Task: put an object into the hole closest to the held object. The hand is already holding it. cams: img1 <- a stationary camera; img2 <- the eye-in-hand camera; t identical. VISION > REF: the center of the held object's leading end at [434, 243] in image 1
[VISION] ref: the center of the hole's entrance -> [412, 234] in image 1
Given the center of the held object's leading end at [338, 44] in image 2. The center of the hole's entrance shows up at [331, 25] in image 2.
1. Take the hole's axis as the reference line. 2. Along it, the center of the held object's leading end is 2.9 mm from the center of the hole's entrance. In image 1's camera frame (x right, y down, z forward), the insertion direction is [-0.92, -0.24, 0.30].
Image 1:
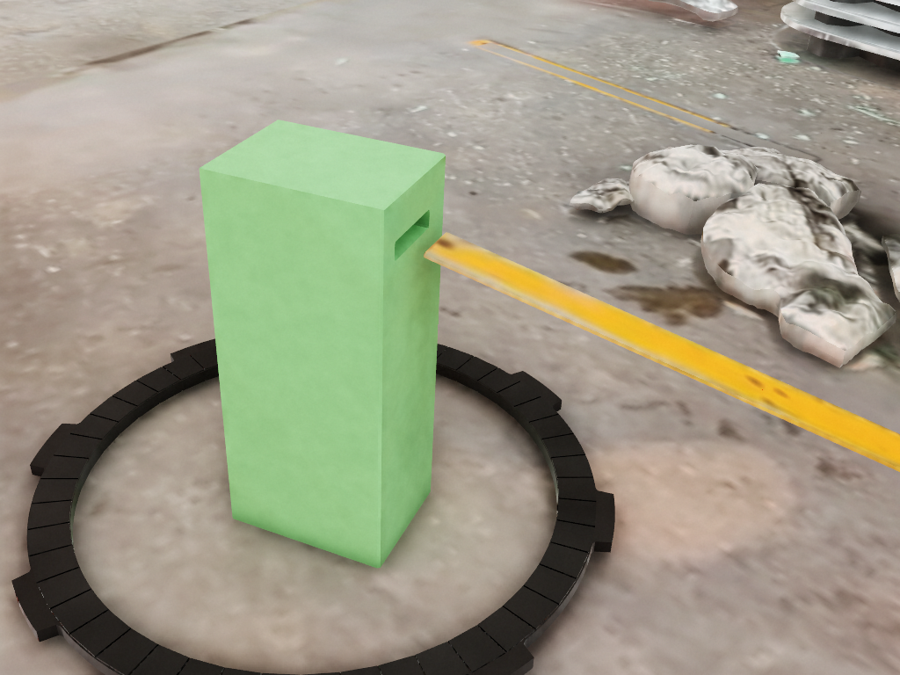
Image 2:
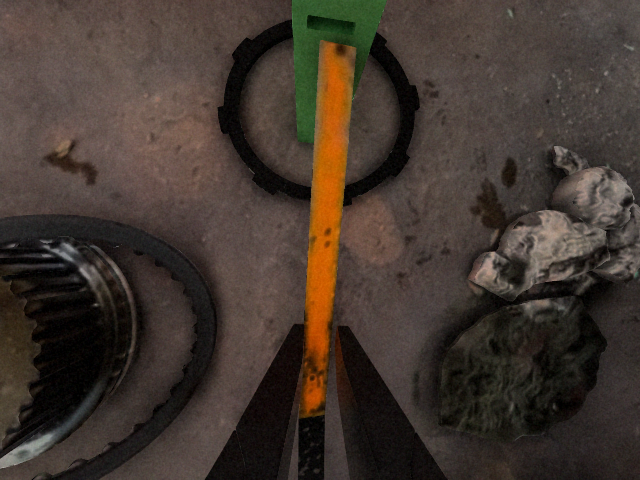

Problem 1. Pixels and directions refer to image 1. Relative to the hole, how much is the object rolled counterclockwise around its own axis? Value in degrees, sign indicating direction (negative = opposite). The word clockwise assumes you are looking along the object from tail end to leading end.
-7
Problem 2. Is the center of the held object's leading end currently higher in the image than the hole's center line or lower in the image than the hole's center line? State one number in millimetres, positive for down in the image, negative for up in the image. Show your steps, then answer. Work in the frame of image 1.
Leading end at [434, 243], hole at [412, 234]
Gap along the axis ≈ 2.9 mm
Pushed straight in, it lands at [418, 240]
Its miss has a component of 4.0 px down in the image
Scale that way ≈ 5.94 px/mm
Offset = 4.0 / 5.94 = 0.7 mm
=> 0.7
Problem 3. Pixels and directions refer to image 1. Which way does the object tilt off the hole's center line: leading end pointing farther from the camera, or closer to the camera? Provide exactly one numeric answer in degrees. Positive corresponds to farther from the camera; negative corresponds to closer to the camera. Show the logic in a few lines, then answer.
If it were straight, the object would be seen about 70° from end-on
It's seen about 78° from end-on
Its tail end leans 78 - 70 = 8° farther from the camera, so its leading end points closer to the camera
=> -8
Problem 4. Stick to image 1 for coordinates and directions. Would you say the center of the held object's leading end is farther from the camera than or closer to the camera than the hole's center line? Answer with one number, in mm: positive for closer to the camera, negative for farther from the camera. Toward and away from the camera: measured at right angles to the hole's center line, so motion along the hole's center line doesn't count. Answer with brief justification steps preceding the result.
Image 1: leading end at [434, 243], hole at [412, 234]
Image 2: leading end at [338, 44], hole at [331, 25]
Let g be the gap along the axis, d the offset away from image 1's camera, and s the offset downward in image 1
s ≈ 0.7 mm
In image 1 it looks 4.0 mm out along the axis: 0.93 g + 0.36 d = 4.0
In image 2 it looks 2.6 mm across the axis (right is positive): 0.84 d - 0.54 s = 2.6
Solving: g = 2.9 mm, d = 3.5 mm
=> -3.5
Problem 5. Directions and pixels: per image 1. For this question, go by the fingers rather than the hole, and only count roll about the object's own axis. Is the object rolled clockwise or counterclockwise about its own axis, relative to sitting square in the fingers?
Clockwise
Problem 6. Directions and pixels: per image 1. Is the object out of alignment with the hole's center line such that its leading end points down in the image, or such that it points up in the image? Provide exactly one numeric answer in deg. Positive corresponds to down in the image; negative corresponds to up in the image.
-11
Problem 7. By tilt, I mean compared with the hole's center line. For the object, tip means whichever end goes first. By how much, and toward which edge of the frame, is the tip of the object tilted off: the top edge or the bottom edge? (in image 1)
11° toward the top edge
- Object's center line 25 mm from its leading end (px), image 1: [569, 303]
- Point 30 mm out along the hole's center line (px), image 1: [585, 274]
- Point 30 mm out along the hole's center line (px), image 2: [324, 125]
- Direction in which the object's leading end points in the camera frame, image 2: [0.06, -0.98, -0.18]
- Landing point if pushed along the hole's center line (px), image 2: [339, 35]
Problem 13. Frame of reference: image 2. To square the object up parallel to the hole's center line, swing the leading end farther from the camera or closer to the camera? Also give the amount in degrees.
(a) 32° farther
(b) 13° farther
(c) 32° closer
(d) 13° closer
b
